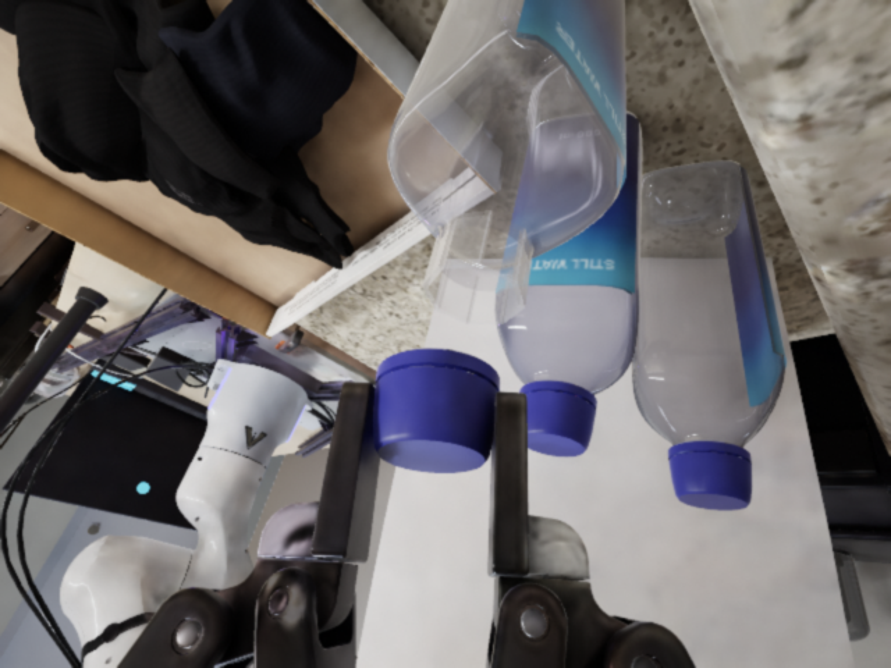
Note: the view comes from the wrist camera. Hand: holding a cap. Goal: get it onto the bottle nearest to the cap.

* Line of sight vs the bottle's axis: 54 deg
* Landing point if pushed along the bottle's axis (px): [451, 323]
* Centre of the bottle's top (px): [473, 297]
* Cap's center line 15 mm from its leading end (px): [433, 431]

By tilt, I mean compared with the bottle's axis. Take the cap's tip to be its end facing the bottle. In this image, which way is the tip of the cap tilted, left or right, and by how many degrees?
Left, 8 degrees

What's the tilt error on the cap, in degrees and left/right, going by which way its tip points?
8° left
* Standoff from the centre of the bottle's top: 16.7 mm

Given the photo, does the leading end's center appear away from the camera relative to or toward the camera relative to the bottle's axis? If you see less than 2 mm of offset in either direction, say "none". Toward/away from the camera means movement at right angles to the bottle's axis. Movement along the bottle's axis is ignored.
Away

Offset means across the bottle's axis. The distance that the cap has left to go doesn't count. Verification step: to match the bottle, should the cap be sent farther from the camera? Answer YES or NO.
NO

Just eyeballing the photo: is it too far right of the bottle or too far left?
It's too far left.

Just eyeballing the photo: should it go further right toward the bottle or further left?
It should go further right.
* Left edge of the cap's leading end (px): [377, 369]
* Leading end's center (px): [438, 376]
